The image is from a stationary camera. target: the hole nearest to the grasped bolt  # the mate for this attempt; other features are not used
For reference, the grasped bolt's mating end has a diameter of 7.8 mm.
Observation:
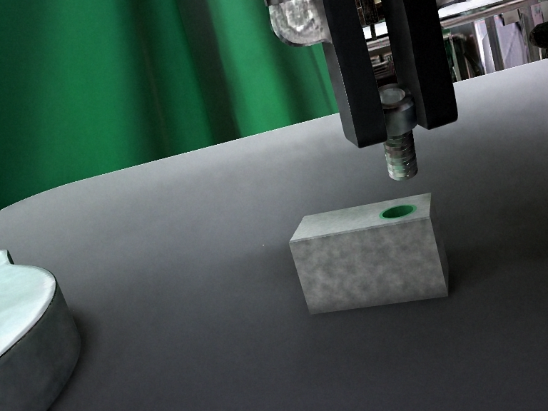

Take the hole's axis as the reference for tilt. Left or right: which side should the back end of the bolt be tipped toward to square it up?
Left
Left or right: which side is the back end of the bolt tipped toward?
Right
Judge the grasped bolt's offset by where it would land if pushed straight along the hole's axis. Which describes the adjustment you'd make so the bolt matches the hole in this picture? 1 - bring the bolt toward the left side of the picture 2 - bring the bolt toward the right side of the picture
1
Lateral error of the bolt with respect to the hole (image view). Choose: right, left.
Right
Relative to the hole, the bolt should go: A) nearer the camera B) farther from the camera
A
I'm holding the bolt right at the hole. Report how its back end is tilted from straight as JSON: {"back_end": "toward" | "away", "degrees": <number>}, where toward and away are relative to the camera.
{"back_end": "toward", "degrees": 23}
